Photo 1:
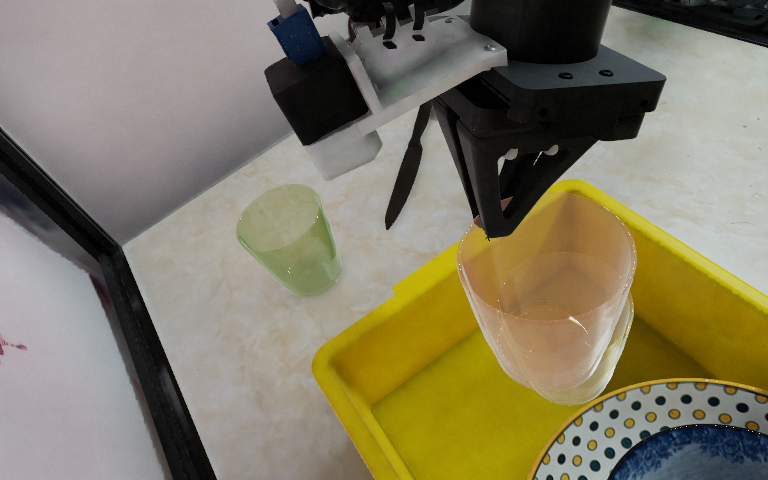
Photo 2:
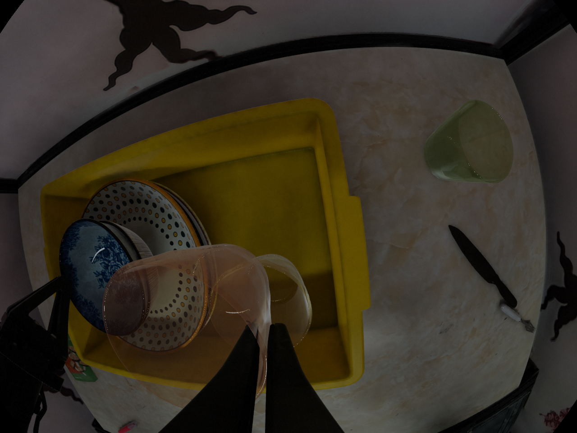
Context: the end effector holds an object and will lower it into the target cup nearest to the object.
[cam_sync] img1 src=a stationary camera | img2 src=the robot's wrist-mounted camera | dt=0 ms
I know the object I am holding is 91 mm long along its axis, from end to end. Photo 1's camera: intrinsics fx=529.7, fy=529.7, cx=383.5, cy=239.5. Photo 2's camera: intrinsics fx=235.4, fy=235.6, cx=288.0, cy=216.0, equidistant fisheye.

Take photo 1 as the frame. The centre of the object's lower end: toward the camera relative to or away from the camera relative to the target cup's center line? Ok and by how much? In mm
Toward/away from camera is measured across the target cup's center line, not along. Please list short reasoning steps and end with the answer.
Photo 1: leading end at (546, 345), target cup at (562, 303)
Photo 2: leading end at (229, 283), target cup at (258, 314)
Let g be the gap along the axis, d the offset away from photo 1's camera, and s the offset to the right in photo 1
s ≈ -11.6 mm
In photo 1 it looks -25.5 mm out along the axis: 0.54 g + 0.84 d + 0.03 s = -25.5
In photo 2 it looks -29.5 mm across the axis (right is positive): 0.99 d - 0.14 s = -29.5
Solving: g = 2.3 mm, d = -31.4 mm
Answer: toward, 31.4 mm
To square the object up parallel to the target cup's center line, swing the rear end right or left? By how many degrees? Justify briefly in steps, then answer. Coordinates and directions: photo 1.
Leading end at (546, 345)
50 mm back along its center line: (544, 298)
If it were straight, that would be at (541, 300)
The difference has a component of 3.3 px right
At about 1.92 px/mm, that's 3.3 / 1.92 = 1.7 mm
Its rear end leans asin(1.7 / 50) = 2° that way, so its leading end points left
Answer: left, 2°
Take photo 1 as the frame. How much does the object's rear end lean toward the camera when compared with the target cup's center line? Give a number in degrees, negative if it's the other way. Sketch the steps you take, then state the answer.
If it were straight, the object would be seen about 28° from end-on
It's seen about 30° from end-on
Its rear end leans 30 - 28 = 2° away from the camera, so its leading end points toward the camera
Answer: -2
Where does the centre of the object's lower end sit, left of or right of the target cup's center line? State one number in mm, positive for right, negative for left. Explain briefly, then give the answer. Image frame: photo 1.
Leading end at (546, 345), target cup at (562, 303)
Gap along the axis ≈ 2.4 mm
Pushed straight in, it lands at (546, 347)
Its miss has a component of 19.3 px left
Scale that way ≈ 1.66 px/mm
Offset = 19.3 / 1.66 = 11.6 mm
Answer: -11.6
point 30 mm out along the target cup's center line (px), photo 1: (560, 276)
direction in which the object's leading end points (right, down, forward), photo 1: [0.24, 0.65, 0.72]
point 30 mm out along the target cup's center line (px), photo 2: (250, 332)
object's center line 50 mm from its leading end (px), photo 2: (204, 312)
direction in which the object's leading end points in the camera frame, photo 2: [0.05, -0.08, 1.00]
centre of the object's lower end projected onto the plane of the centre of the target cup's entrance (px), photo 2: (230, 282)
